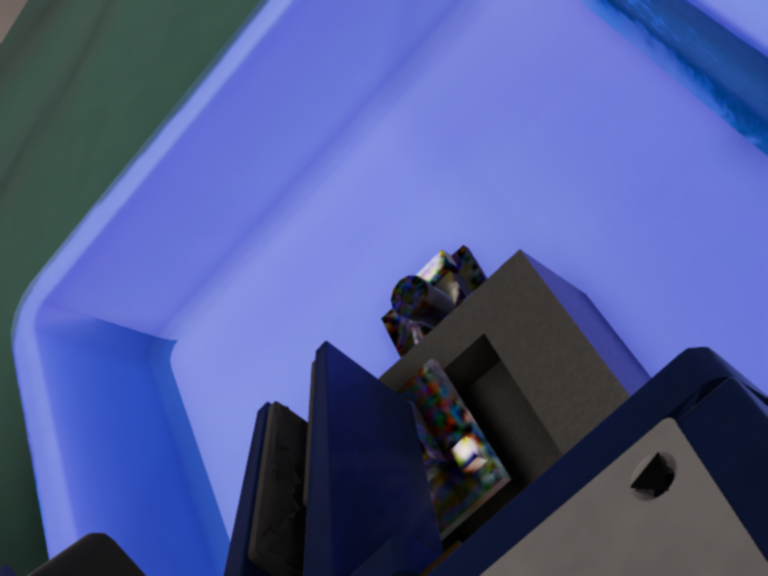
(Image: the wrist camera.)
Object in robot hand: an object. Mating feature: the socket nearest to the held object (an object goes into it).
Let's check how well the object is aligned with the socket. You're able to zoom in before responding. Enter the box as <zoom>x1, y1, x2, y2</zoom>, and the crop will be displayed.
<zoom>180, 116, 640, 576</zoom>
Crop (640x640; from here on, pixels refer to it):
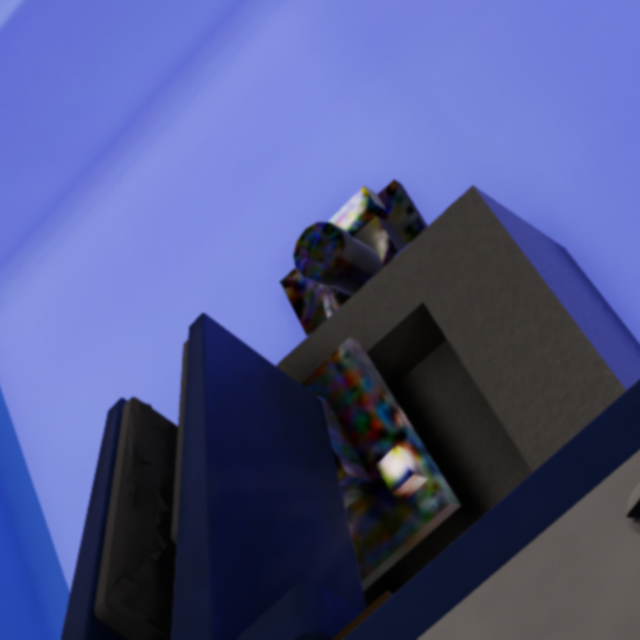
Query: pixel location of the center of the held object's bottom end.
(332, 487)
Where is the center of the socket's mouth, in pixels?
(391, 461)
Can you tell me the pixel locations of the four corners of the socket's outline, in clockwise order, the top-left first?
(266, 441), (423, 302), (542, 486), (358, 631)
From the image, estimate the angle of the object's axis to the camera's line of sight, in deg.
39
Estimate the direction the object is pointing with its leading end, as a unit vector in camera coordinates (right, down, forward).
[0.63, 0.33, 0.70]
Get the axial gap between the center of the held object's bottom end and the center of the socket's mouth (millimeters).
1
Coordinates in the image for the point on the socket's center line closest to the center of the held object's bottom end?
(387, 460)
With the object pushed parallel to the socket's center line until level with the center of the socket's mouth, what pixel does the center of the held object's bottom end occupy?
(337, 488)
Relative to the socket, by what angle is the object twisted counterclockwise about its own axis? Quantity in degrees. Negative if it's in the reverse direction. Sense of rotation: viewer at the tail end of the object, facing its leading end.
2
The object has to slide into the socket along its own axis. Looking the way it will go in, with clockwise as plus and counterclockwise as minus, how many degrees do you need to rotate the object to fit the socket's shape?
+2°
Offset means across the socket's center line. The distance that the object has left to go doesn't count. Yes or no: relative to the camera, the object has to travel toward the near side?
Yes
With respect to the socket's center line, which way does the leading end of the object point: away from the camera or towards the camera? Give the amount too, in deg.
2° towards
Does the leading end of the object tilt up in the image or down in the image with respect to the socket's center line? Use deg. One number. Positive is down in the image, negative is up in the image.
1
